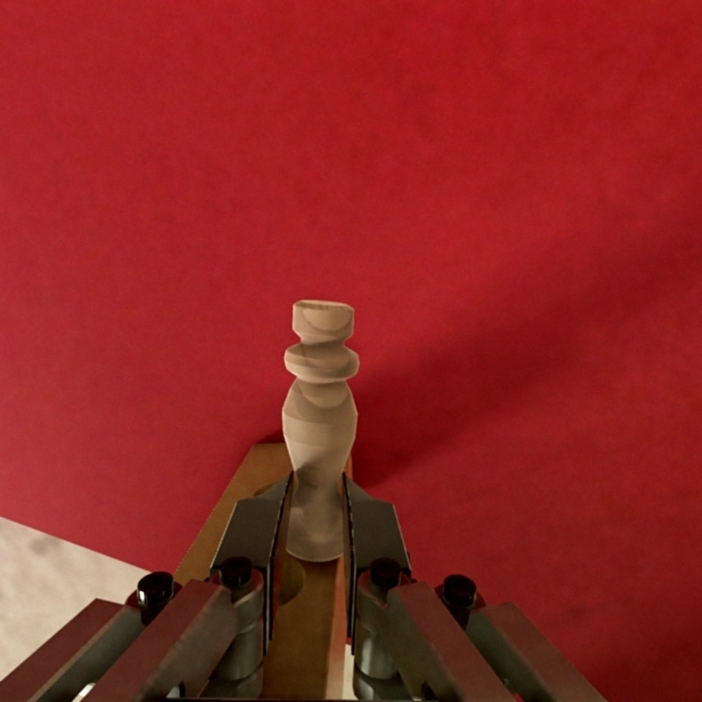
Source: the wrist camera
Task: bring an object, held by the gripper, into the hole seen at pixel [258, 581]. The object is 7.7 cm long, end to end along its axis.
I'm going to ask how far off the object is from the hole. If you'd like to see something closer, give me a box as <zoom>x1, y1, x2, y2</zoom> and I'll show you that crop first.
<zoom>40, 272, 470, 702</zoom>
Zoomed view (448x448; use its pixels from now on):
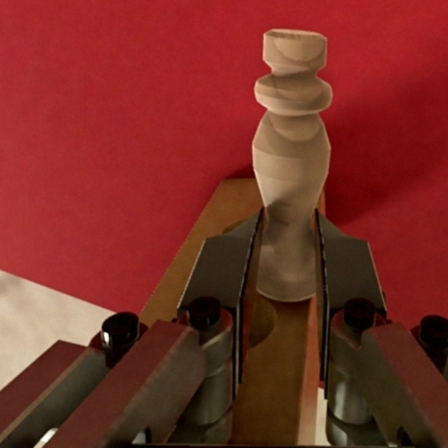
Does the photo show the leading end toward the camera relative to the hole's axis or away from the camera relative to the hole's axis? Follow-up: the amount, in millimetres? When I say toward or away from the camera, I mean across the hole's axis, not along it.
away, 4.8 mm
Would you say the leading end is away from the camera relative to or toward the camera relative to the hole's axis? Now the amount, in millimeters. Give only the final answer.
away, 4.8 mm
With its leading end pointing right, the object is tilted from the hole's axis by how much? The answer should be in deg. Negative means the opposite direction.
-8.1
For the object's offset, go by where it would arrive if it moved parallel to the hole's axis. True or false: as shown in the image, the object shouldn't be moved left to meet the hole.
False
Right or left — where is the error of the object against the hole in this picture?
Right
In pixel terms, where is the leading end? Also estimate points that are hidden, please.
(286, 282)
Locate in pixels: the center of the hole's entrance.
(227, 322)
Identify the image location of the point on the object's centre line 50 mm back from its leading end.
(299, 126)
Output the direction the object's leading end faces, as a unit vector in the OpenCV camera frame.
[-0.09, 0.98, 0.19]
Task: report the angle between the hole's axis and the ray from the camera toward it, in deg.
53.6 deg
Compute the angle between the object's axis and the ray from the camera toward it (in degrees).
56.3 deg
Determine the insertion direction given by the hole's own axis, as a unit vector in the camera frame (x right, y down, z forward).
[0.05, 0.98, 0.20]
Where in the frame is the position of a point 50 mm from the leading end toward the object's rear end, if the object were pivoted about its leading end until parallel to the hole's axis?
(275, 126)
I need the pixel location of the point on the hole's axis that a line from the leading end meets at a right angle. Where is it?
(225, 302)
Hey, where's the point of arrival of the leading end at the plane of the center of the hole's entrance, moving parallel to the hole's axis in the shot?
(288, 301)
